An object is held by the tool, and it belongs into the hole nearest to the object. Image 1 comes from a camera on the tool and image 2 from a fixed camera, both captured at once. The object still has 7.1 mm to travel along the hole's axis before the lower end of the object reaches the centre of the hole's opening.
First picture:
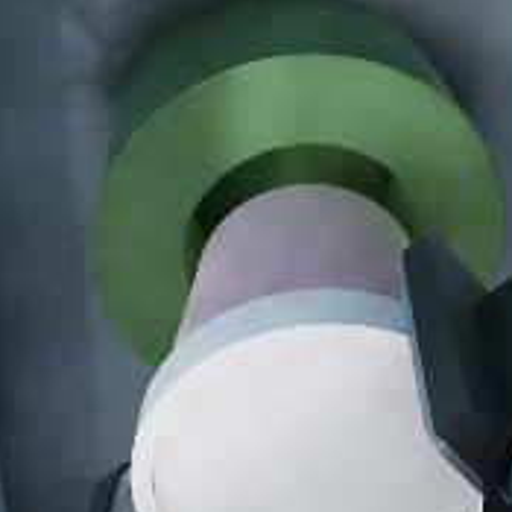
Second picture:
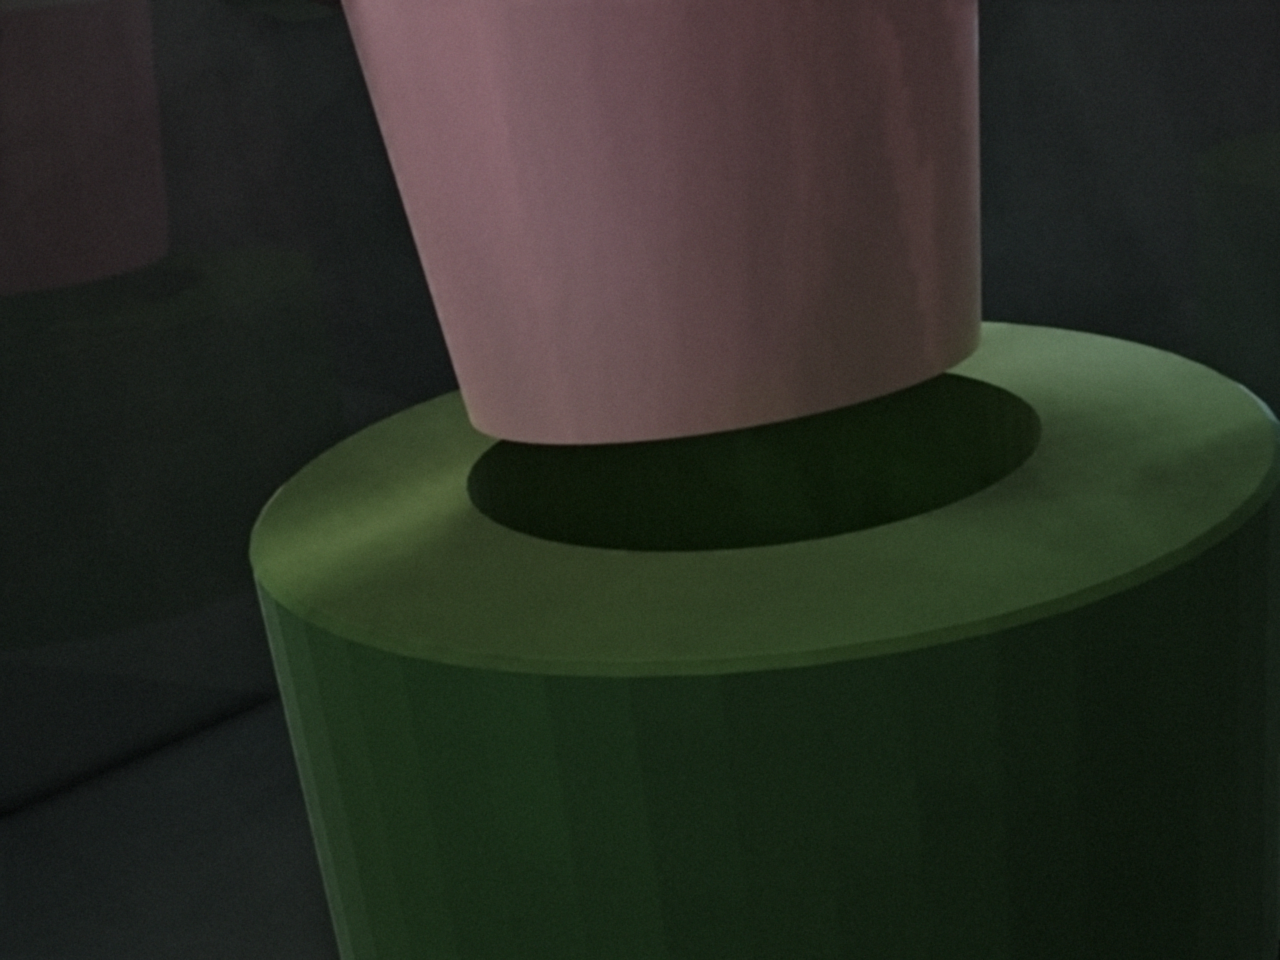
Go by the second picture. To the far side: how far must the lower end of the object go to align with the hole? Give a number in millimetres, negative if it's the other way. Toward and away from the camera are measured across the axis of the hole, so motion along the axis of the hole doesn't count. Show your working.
The second picture: leading end at (721, 371), hole at (748, 442)
The first picture: leading end at (307, 279), hole at (304, 250)
Let g be the gap along the axis, d the offset away from the second picture's camera, and s the offset to the right in the second picture
s ≈ -1.6 mm
In the second picture it looks 6.3 mm out along the axis: 0.95 g + 0.3 d = 6.3
In the first picture it looks 5.7 mm out along the axis: 0.57 g - 0.66 d - 0.49 s = 5.7
Solving: g = 7.1 mm, d = -1.4 mm
Answer: +1.4
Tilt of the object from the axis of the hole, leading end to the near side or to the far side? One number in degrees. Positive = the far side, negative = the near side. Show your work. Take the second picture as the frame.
Leading end at (721, 371)
20 mm back along its center line: (684, 137)
If it were straight, that would be at (695, 136)
The difference has a component of 1.7 px to the far side
At about 1.3 px/mm, that's 1.7 / 1.3 = 1.3 mm
Its tail end leans asin(1.3 / 20) = 4° that way, so its leading end points to the near side
Answer: -4
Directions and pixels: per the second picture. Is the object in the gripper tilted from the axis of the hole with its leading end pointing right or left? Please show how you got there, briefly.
Leading end at (721, 371)
20 mm back along its center line: (684, 137)
If it were straight, that would be at (695, 136)
The difference has a component of 11.0 px left
At about 12.15 px/mm, that's 11.0 / 12.15 = 0.9 mm
Its tail end leans asin(0.9 / 20) = 3° that way, so its leading end points right
Answer: Right
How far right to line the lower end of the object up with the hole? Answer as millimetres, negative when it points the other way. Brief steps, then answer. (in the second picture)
Leading end at (721, 371), hole at (748, 442)
Gap along the axis ≈ 7.1 mm
Pushed straight in, it lands at (730, 448)
Its miss has a component of 18.5 px left
Scale that way ≈ 11.35 px/mm
Offset = 18.5 / 11.35 = 1.6 mm
Answer: +1.6
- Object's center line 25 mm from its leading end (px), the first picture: (313, 363)
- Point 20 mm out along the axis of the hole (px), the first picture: (316, 311)
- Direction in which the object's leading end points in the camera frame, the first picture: [-0.05, -0.38, 0.93]
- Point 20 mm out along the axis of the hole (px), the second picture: (724, 217)
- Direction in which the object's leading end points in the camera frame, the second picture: [0.17, 0.95, 0.26]
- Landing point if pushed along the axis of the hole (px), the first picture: (303, 259)
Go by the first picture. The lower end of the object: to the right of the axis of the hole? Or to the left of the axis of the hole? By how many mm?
0.5 mm left
